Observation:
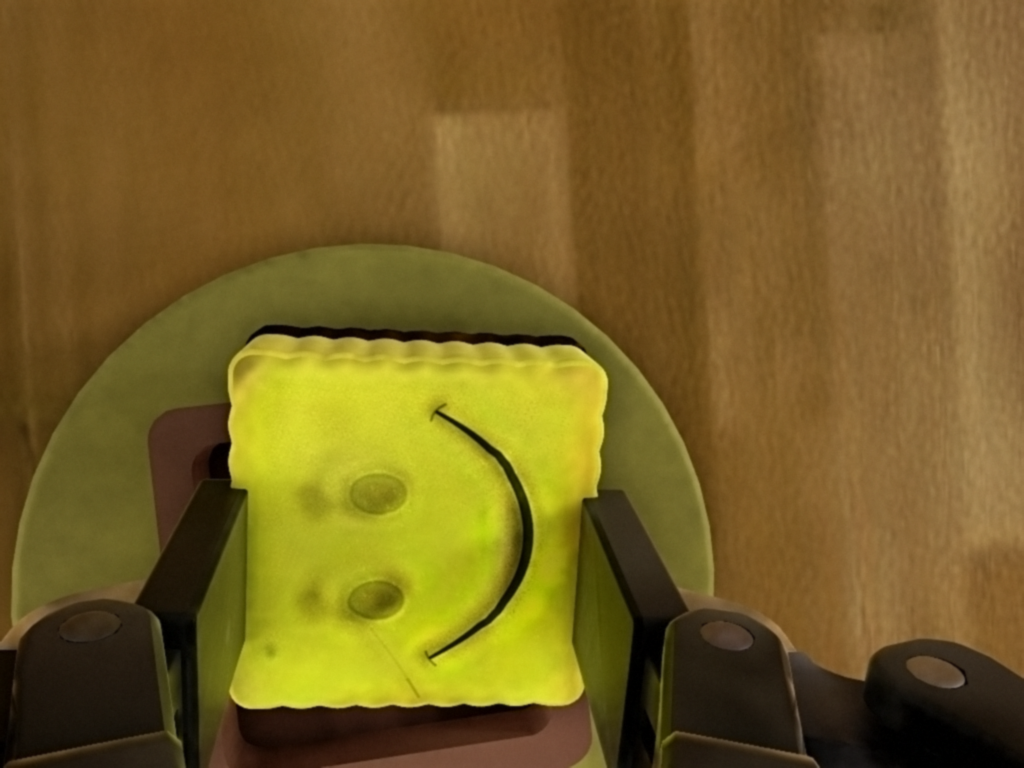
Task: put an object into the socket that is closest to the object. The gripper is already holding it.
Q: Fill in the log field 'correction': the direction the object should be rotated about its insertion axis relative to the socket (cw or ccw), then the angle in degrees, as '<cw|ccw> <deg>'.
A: ccw 8

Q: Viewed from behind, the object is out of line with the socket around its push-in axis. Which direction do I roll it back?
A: Counterclockwise

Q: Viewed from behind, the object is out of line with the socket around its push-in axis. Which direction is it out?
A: Clockwise

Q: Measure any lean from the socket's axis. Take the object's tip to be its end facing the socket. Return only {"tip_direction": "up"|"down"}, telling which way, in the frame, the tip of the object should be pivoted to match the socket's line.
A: {"tip_direction": "down"}

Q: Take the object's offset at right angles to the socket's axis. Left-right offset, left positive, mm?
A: -6.4 mm

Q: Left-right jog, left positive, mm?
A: 6.4 mm

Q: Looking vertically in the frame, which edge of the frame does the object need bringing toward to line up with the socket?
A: The bottom edge
